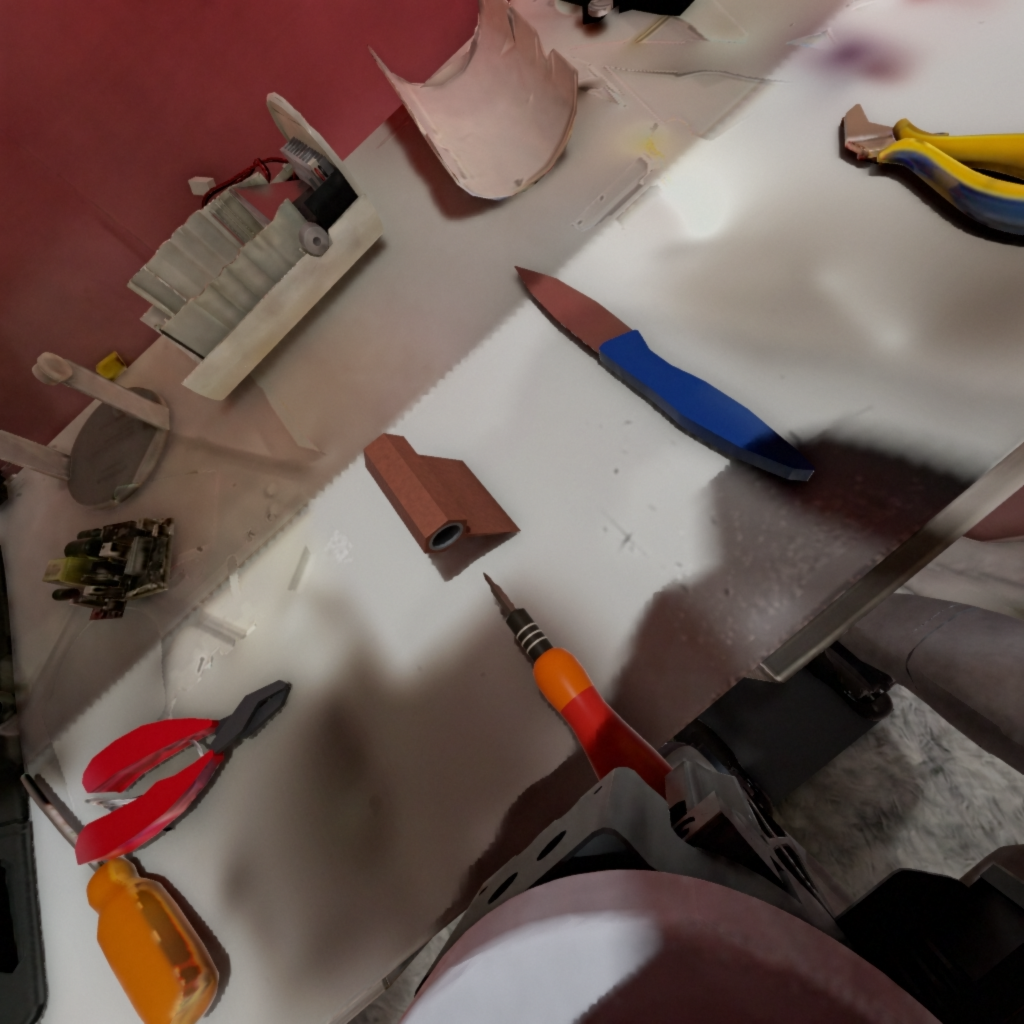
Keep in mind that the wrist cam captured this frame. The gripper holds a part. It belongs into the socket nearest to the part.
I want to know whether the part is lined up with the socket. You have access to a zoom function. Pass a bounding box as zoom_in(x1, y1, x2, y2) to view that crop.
zoom_in(410, 500, 560, 650)
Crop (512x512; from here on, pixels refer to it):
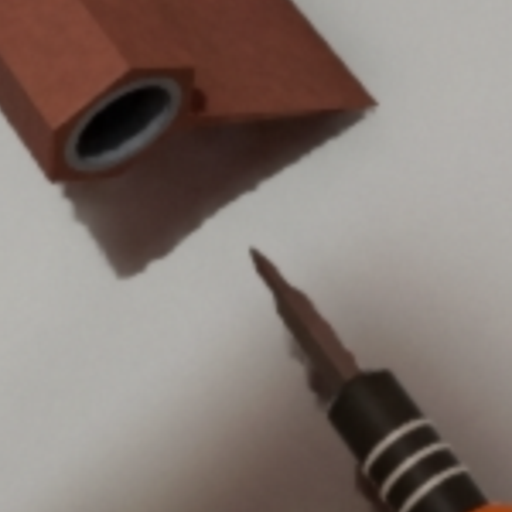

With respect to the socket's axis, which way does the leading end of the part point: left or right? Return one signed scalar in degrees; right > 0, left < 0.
0

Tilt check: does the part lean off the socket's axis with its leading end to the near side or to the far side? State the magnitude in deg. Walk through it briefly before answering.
If it were straight, the part would be seen about 68° from end-on
It's seen about 63° from end-on
Its rear end leans 68 - 63 = 5° to the near side, so its leading end points to the far side
Final answer: far side, 5 degrees

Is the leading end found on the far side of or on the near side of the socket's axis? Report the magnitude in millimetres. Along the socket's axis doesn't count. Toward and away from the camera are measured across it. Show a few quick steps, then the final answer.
Leading end at (251, 248), socket at (124, 125)
Gap along the axis ≈ 20.8 mm
Pushed straight in, it lands at (159, 124)
Its miss has a component of 19.5 px to the far side
Scale that way ≈ 3.82 px/mm
Offset = 19.5 / 3.82 = 5.1 mm
Final answer: far side, 5.1 mm

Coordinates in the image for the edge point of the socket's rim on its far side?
(139, 145)

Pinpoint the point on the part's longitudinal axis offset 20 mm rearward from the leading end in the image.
(345, 376)

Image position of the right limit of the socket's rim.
(169, 92)

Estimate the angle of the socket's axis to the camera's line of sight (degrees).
62 degrees

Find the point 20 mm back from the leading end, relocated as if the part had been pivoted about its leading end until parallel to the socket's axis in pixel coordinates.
(348, 380)

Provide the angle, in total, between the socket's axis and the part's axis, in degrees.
5 degrees
